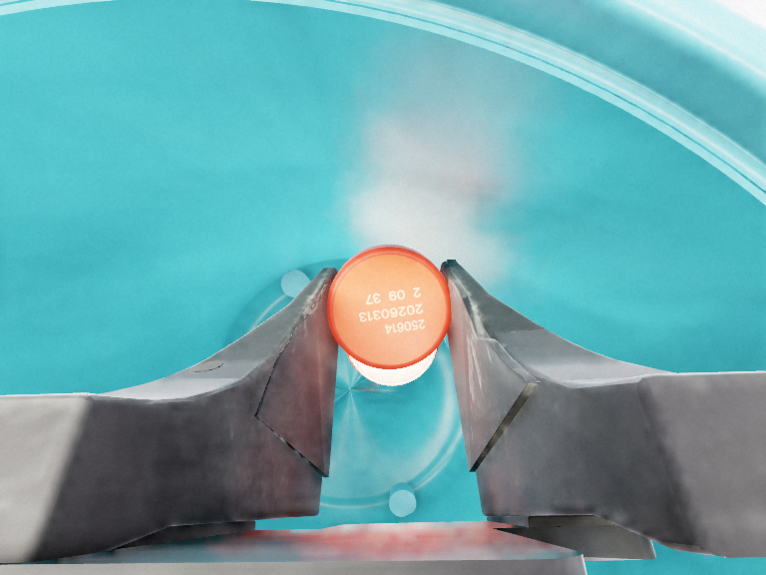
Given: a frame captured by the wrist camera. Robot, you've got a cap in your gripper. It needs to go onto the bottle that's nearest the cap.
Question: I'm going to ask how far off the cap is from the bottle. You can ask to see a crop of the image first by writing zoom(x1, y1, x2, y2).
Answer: zoom(250, 130, 550, 430)
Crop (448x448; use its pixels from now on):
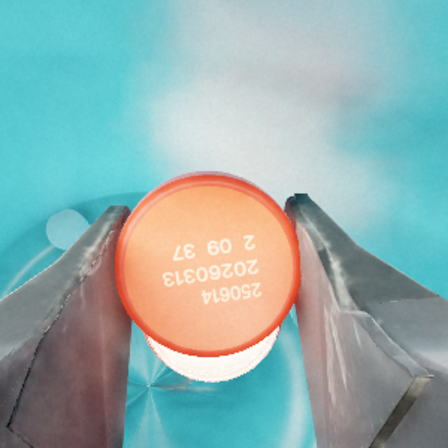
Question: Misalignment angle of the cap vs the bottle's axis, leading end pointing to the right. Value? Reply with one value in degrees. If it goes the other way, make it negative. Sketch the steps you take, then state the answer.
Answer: Leading end at x=207, y=258
10 mm back along its center line: x=208, y=268
If it were straight, that would be at x=208, y=261
The difference has a component of 0.1 px to the left
At about 4.78 px/mm, that's 0.1 / 4.78 = 0.0 mm
Its back end leans asin(0.0 / 10) = 0° that way
=> 0
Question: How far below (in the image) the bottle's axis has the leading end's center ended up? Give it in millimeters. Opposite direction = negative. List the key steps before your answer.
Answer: Leading end at x=207, y=258, bottle at x=212, y=315
Gap along the axis ≈ 23.7 mm
Pushed straight on, it lands at x=206, y=254
Its miss has a component of 61.0 px toward the top of the picture
Scale that way ≈ 3.75 px/mm
Offset = 61.0 / 3.75 = 16.3 mm
=> -16.3
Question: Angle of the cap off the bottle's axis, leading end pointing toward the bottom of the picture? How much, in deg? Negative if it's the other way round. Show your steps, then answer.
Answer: Leading end at x=207, y=258
10 mm back along its center line: x=208, y=268
If it were straight, that would be at x=208, y=261
The difference has a component of 7.3 px toward the bottom of the picture
At about 4.76 px/mm, that's 7.3 / 4.76 = 1.5 mm
Its back end leans asin(1.5 / 10) = 9° that way, so its leading end points toward the top of the picture
=> -9
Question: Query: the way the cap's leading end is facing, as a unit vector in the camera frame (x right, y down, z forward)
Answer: [0.00, -0.16, 0.99]
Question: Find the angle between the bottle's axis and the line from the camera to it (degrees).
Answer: 8
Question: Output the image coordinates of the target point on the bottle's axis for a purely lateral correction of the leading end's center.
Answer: x=214, y=330
